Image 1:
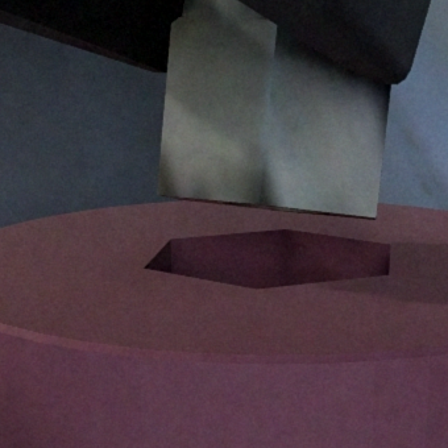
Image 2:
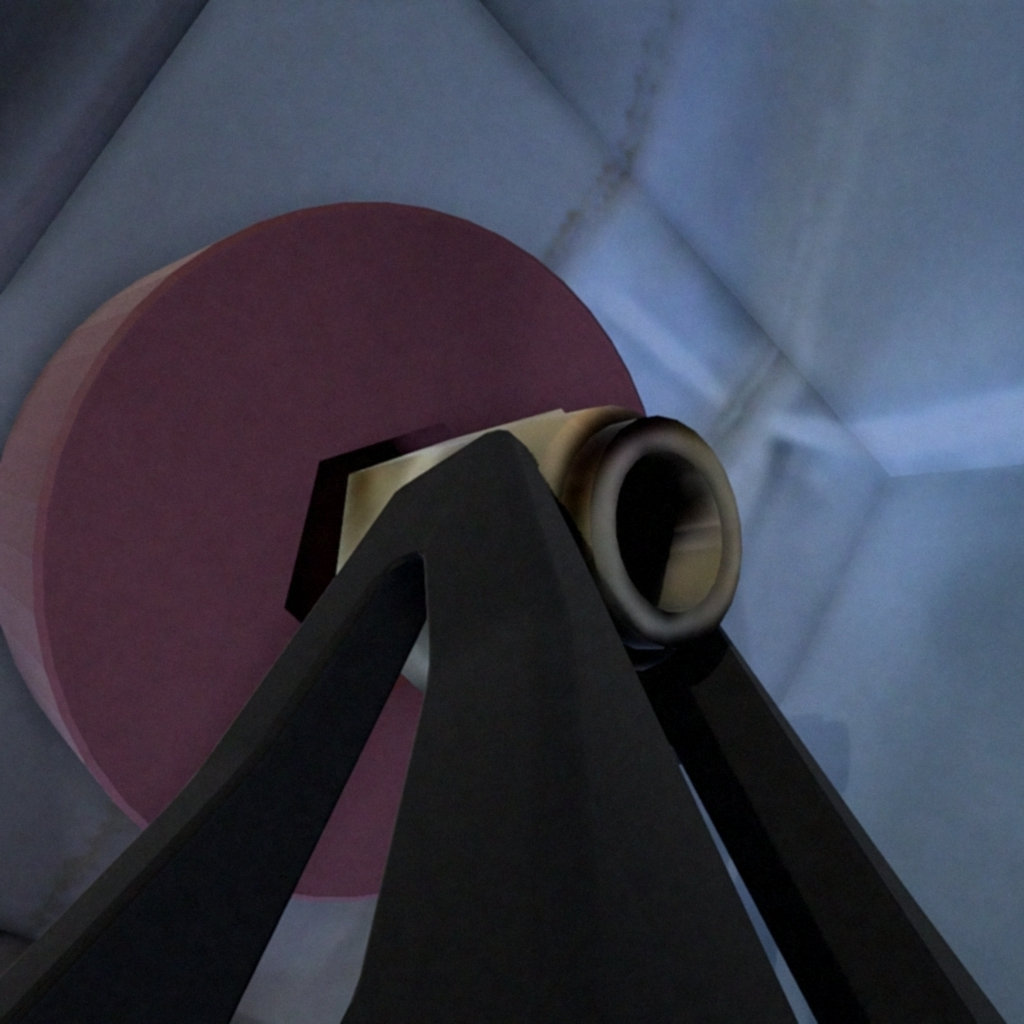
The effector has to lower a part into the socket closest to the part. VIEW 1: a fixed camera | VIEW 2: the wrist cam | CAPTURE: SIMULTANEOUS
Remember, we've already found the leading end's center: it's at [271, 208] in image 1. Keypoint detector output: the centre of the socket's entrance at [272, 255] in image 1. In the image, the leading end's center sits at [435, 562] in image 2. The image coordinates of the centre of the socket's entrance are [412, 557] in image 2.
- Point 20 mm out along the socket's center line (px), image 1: [273, 90]
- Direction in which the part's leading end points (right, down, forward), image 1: [-0.10, 0.98, 0.17]
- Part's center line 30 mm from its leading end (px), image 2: [626, 536]
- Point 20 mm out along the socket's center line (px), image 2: [504, 577]
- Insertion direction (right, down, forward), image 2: [-0.56, -0.07, 0.82]
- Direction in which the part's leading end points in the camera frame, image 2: [-0.66, 0.12, 0.74]
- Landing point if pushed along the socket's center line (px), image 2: [411, 557]
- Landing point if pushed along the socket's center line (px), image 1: [271, 255]

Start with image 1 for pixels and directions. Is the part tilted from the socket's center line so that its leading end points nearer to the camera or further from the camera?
Nearer

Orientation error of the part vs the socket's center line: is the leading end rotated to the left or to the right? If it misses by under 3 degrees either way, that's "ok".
Left
